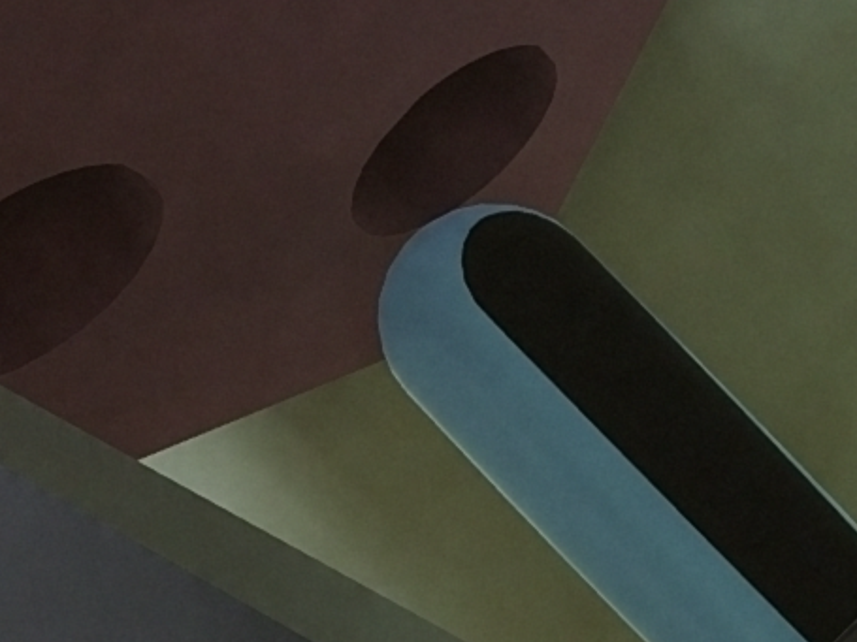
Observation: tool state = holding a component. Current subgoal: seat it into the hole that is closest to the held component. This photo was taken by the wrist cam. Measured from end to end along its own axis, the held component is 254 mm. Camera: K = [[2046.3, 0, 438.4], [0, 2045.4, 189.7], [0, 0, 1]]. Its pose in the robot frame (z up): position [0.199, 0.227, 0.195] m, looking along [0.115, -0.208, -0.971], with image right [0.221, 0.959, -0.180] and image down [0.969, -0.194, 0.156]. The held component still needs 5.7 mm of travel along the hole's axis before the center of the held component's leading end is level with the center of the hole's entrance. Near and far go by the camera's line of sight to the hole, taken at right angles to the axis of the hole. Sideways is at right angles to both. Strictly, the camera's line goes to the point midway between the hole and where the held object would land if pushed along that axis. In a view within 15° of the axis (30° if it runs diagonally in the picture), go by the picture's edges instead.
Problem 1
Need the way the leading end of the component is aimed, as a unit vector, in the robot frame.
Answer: [-0.78, -0.56, -0.27]

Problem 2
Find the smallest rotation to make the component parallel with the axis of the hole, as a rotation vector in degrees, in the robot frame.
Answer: [4, -7, 3]

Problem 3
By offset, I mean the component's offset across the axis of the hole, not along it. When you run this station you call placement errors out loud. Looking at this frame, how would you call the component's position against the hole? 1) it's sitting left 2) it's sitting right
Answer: 1

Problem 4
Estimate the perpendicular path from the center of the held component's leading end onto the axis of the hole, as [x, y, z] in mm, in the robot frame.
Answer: [-0.4, 5.2, -6.5]

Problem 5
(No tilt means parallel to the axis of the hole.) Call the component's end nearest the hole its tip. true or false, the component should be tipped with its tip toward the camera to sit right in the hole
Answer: false

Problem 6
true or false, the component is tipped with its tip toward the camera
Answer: true

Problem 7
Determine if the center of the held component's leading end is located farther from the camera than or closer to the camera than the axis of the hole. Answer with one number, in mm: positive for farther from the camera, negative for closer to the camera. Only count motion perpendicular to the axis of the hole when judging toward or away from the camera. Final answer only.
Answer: -6
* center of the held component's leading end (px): (418, 237)
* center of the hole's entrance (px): (456, 142)
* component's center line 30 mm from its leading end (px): (757, 595)
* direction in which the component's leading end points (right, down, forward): [-0.66, -0.69, 0.29]
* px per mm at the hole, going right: 15.1
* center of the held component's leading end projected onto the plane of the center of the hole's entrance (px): (363, 179)
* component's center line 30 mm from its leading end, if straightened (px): (753, 586)
